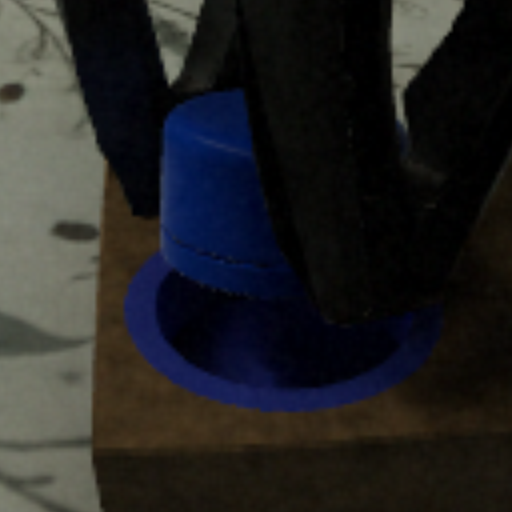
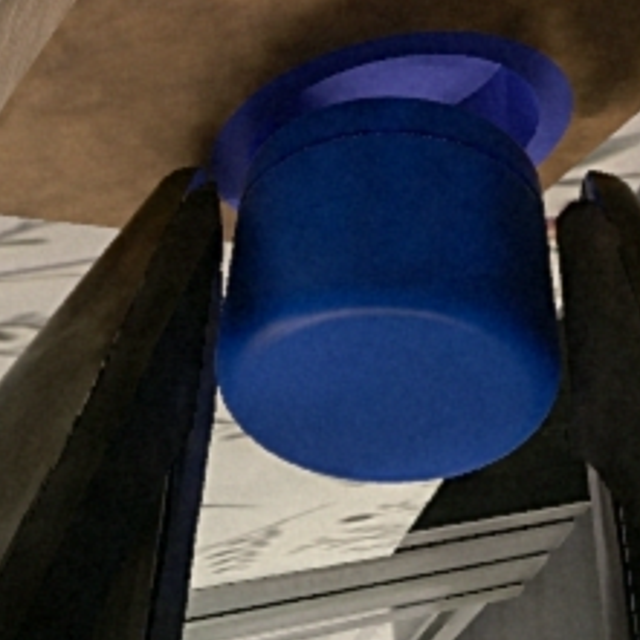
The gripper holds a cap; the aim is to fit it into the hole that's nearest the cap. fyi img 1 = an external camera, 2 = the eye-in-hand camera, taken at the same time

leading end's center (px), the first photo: (284, 252)
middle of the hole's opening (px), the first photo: (283, 305)
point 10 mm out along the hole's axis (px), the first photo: (282, 239)
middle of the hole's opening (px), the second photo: (397, 144)
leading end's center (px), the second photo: (392, 200)
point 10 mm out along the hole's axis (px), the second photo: (413, 243)
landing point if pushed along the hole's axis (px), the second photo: (382, 138)
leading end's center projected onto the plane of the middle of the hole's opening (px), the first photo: (285, 294)
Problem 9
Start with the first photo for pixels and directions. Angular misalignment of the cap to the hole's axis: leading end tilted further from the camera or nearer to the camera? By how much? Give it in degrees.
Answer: nearer, 14 degrees
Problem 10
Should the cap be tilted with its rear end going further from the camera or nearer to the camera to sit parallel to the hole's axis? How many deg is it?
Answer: nearer, 14 degrees
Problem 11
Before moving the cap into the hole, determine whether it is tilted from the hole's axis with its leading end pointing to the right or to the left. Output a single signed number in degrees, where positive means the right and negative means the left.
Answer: -1
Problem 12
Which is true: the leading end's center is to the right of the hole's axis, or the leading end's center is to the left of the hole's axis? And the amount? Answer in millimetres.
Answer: 0 mm
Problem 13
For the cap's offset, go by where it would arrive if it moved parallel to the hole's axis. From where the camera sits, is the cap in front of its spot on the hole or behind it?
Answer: behind
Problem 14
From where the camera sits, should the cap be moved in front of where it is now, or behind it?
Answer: in front
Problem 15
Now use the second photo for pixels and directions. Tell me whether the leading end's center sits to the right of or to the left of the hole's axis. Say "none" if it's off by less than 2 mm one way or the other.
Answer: none
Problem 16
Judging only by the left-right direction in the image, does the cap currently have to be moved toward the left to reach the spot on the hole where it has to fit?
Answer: No
